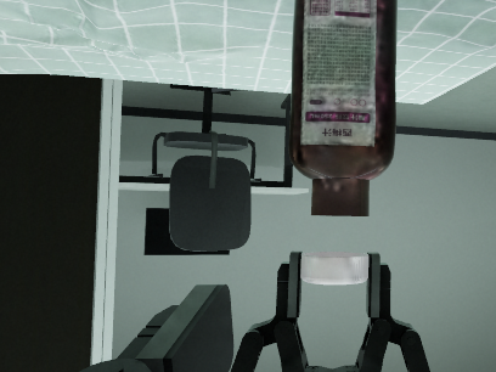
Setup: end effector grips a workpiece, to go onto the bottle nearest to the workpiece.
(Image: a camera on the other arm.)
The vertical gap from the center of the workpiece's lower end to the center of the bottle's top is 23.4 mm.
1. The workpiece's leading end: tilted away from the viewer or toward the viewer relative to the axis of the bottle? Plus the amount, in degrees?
0 degrees
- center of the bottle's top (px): (340, 215)
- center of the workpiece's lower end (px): (335, 254)
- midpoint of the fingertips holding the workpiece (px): (335, 262)
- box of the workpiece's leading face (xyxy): [300, 251, 369, 256]
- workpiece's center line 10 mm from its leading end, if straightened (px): (334, 270)
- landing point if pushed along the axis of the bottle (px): (336, 215)
